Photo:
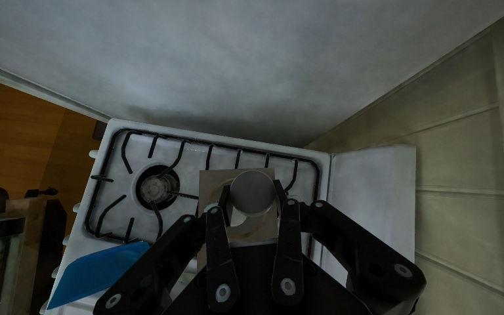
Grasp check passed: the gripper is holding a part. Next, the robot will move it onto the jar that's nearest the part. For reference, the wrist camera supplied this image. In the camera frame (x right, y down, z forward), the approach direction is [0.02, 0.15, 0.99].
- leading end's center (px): [252, 194]
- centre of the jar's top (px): [232, 210]
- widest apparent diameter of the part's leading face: 43 px
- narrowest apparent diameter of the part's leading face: 42 px
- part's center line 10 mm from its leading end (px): [252, 191]
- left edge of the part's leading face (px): [231, 194]
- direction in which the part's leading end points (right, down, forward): [0.05, 0.49, 0.87]
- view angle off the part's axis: 16 deg
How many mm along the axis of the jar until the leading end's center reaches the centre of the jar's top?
Hard to tell from nearly end-on: probably 19 to 40 mm. A look from the side would help.
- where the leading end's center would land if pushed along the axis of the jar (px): [253, 191]
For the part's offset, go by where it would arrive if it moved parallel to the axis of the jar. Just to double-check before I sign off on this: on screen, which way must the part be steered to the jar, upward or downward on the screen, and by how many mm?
Downward, 22 mm
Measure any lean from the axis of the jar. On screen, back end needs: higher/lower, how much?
Lower, 21°
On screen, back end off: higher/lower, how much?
Higher, 21°
